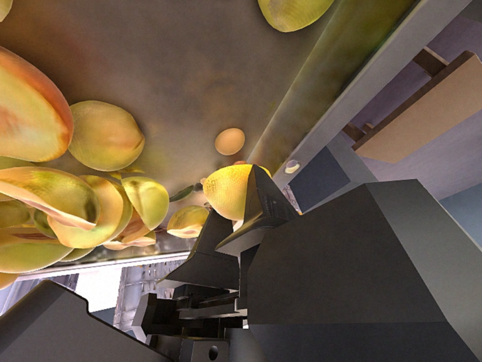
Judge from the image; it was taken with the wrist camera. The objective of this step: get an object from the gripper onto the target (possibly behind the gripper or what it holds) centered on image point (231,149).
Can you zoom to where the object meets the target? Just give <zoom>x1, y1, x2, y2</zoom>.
<zoom>190, 120, 300, 230</zoom>
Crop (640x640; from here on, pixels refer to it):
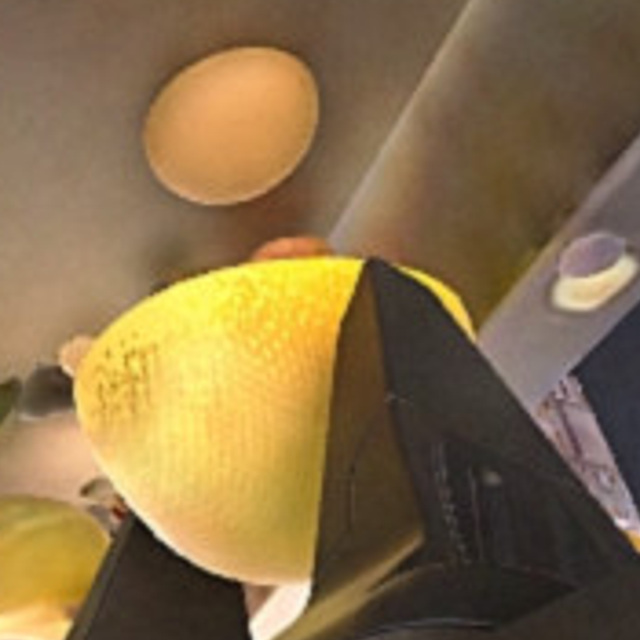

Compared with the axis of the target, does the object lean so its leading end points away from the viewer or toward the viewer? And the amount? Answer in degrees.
4 degrees toward

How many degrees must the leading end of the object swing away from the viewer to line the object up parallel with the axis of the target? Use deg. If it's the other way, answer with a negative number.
+4

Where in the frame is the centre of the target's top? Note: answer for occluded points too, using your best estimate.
(243, 170)

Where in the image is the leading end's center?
(283, 371)

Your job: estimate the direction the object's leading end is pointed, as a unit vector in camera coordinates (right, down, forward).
[-0.24, -0.84, 0.49]

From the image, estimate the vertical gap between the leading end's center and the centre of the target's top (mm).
42

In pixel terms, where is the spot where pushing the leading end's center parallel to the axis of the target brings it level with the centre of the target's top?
(230, 168)

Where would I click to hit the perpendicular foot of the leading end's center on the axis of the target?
(298, 372)

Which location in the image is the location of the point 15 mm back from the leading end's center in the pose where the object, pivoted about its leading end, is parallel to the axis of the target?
(306, 460)
